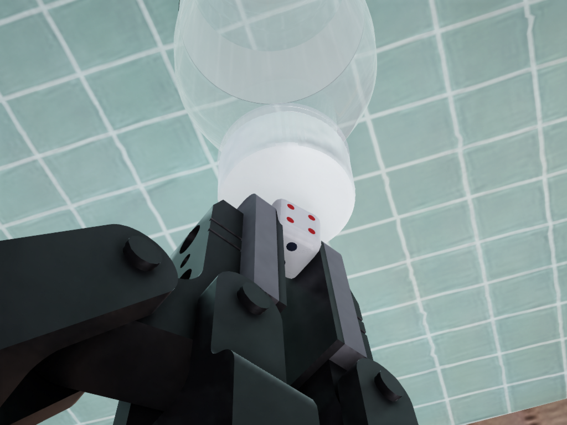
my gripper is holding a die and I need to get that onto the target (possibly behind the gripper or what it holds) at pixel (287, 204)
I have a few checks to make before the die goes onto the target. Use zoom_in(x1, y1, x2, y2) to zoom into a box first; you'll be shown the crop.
zoom_in(120, 110, 380, 370)
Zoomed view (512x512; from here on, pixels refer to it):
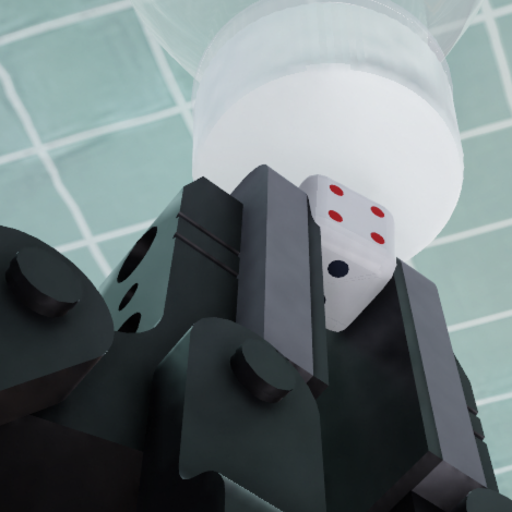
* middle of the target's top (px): (329, 185)
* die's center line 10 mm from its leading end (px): (327, 276)
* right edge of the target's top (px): (464, 174)
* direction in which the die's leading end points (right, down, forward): [0.03, -0.53, 0.85]

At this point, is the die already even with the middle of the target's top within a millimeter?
no
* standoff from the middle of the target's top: 3.9 mm
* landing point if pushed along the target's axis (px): (328, 201)

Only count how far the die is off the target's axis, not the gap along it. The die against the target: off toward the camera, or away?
away

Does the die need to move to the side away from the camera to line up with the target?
No

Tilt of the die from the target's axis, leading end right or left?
right

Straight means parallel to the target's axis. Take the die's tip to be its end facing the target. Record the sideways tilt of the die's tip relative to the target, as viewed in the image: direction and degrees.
Right, 4°

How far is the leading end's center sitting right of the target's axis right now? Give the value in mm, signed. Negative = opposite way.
-0.3

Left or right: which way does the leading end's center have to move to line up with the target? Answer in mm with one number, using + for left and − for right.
-0.3

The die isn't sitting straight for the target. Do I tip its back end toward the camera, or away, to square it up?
Away

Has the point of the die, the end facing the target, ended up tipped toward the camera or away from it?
Away from it
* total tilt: 6°
